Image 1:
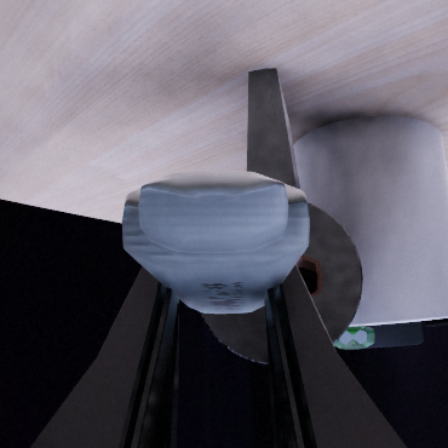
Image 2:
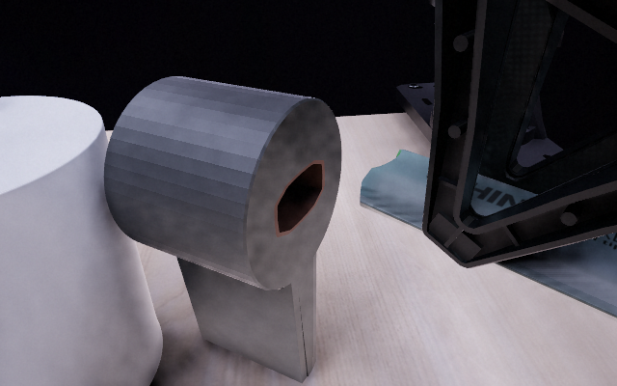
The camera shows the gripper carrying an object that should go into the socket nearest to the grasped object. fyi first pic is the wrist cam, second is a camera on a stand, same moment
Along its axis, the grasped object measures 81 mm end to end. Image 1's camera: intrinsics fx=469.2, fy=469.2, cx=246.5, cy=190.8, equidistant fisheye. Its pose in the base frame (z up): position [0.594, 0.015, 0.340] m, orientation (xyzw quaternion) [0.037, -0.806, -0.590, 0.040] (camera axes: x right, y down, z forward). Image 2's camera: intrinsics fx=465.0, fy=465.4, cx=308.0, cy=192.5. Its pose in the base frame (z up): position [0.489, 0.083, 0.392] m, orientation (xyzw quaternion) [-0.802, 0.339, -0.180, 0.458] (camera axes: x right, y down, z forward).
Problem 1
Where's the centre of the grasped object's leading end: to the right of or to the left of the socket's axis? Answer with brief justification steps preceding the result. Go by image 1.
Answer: Leading end at (226, 291), socket at (276, 279)
Gap along the axis ≈ 20.1 mm
Pushed straight in, it lands at (240, 296)
Its miss has a component of 37.0 px to the left
Scale that way ≈ 3.01 px/mm
Offset = 37.0 / 3.01 = 12.3 mm
Final answer: Left

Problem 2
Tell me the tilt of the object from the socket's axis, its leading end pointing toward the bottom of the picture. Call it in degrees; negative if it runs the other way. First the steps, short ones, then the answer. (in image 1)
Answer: Leading end at (226, 291)
50 mm back along its center line: (220, 256)
If it were straight, that would be at (166, 267)
The difference has a component of 11.1 px toward the top of the picture
At about 5.31 px/mm, that's 11.1 / 5.31 = 2.1 mm
Its rear end leans asin(2.1 / 50) = 2° that way, so its leading end points toward the bottom of the picture
Final answer: 2

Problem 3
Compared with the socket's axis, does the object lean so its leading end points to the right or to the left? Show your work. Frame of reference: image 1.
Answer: Leading end at (226, 291)
50 mm back along its center line: (220, 256)
If it were straight, that would be at (166, 267)
The difference has a component of 52.7 px to the right
At about 5.15 px/mm, that's 52.7 / 5.15 = 10.2 mm
Its rear end leans asin(10.2 / 50) = 12° that way, so its leading end points to the left
Final answer: Left

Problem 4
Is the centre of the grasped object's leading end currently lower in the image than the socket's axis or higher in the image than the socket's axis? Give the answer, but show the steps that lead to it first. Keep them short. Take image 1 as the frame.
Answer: Leading end at (226, 291), socket at (276, 279)
Gap along the axis ≈ 20.1 mm
Pushed straight in, it lands at (240, 296)
Its miss has a component of 16.5 px toward the bottom of the picture
Scale that way ≈ 3.02 px/mm
Offset = 16.5 / 3.02 = 5.5 mm
Final answer: Lower
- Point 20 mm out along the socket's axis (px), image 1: (268, 271)
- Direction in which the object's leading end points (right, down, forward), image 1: [-0.02, 0.34, 0.94]
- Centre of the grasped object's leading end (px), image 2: (384, 176)
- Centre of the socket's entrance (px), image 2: (301, 196)
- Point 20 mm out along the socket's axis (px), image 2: (366, 213)
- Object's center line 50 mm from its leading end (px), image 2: (573, 250)
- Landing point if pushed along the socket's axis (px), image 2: (321, 162)

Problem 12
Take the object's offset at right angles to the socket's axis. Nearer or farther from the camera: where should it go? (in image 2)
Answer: nearer

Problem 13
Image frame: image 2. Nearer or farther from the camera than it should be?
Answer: farther
